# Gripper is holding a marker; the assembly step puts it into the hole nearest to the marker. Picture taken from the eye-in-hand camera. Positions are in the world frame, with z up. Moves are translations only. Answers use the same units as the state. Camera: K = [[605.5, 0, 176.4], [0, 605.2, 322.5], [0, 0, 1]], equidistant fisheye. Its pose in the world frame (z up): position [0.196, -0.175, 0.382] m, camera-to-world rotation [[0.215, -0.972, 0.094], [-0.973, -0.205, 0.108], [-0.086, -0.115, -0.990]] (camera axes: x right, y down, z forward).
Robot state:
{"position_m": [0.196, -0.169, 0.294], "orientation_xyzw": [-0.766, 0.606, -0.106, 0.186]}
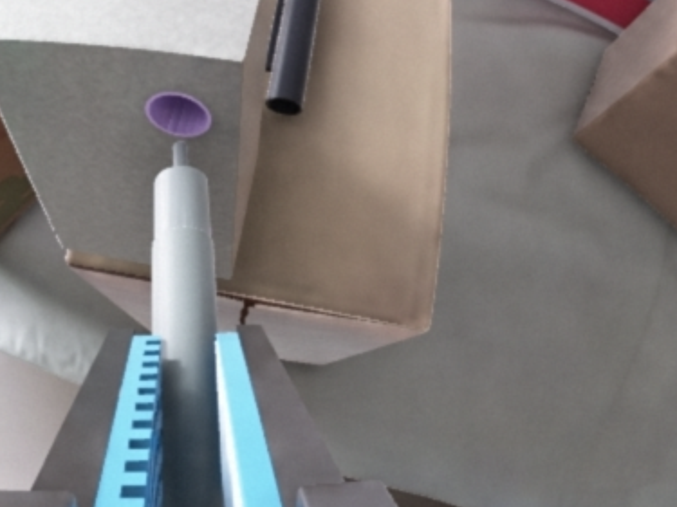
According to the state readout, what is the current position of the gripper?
[0.196, -0.169, 0.294]

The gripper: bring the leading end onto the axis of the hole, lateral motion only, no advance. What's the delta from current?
[0.001, 0.001, 0.004]

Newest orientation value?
[-0.766, 0.606, -0.106, 0.186]
